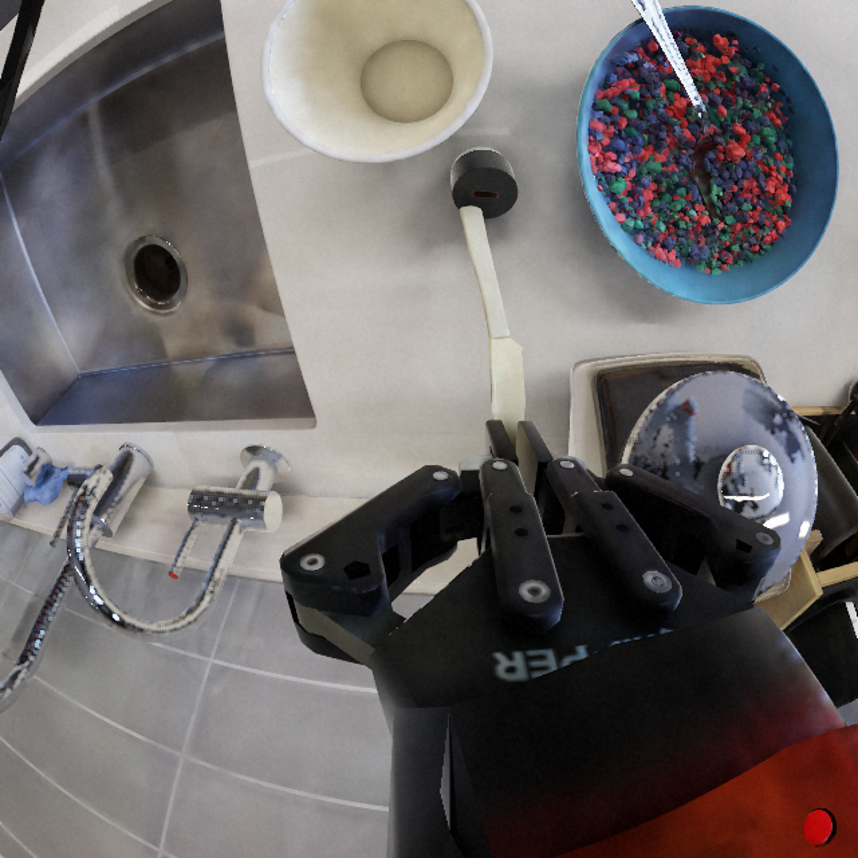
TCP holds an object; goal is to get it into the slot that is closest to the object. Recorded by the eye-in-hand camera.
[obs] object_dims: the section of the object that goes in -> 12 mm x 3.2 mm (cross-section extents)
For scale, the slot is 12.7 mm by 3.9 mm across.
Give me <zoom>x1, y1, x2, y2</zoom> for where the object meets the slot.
<zoom>390, 140, 530, 280</zoom>
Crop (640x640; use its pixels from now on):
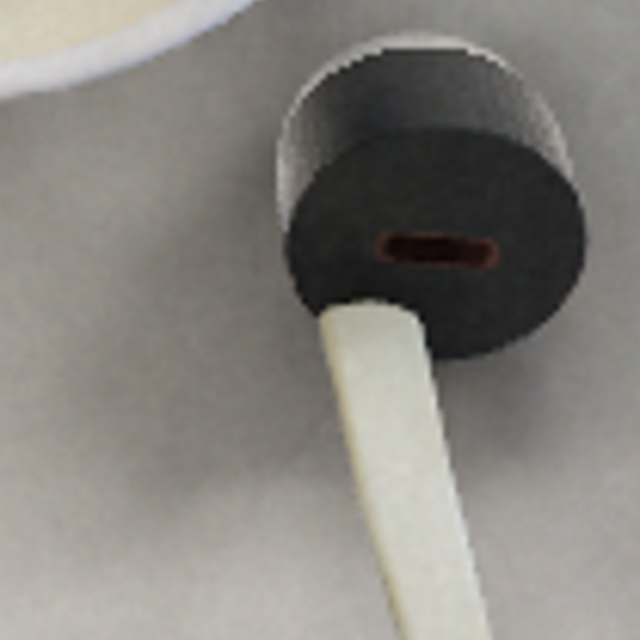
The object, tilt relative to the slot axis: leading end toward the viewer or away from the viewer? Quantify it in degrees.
Toward, 9 deg
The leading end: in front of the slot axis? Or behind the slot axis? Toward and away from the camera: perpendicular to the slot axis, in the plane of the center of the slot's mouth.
Behind
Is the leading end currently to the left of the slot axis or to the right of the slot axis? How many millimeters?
Left, 9 mm
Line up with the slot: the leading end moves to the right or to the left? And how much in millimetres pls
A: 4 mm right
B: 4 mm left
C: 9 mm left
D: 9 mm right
D
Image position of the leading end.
[366, 306]
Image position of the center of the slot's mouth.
[437, 250]
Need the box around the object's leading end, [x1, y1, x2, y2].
[325, 297, 407, 316]
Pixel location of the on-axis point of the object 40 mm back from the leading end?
[411, 562]
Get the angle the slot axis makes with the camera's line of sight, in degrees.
35 deg
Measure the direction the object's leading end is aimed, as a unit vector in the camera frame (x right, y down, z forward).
[-0.07, -0.96, 0.26]
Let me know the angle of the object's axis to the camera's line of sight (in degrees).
45 deg
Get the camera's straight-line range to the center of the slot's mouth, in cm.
24.2 cm
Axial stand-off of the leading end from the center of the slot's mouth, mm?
5 mm
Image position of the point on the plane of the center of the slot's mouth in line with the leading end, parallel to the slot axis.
[363, 282]
